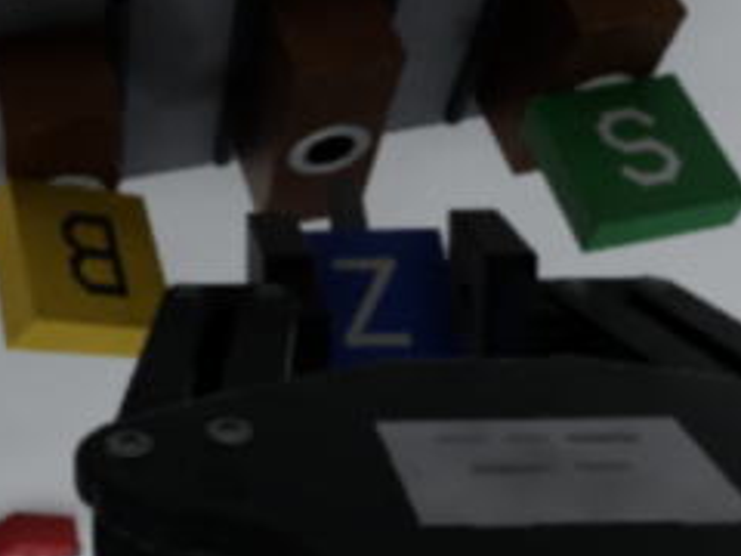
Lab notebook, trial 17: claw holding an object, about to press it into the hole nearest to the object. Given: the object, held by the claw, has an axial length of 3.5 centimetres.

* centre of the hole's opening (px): [329, 149]
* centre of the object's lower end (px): [340, 182]
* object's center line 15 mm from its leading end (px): [356, 266]
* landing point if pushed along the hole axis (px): [330, 156]
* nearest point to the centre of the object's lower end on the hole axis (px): [339, 176]
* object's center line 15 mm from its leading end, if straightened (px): [373, 265]
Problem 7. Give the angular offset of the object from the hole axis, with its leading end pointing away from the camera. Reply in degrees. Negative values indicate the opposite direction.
4
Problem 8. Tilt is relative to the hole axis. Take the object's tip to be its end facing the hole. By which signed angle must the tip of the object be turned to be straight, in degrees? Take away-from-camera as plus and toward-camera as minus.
-4°
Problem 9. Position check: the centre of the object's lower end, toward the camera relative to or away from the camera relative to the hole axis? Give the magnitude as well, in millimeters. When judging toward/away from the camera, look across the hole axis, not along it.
away, 2.1 mm
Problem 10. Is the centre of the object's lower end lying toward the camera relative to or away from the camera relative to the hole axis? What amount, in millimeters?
away, 2.1 mm
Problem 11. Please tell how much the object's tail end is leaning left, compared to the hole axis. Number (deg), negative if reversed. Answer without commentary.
9
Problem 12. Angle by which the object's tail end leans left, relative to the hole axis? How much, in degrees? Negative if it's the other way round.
9
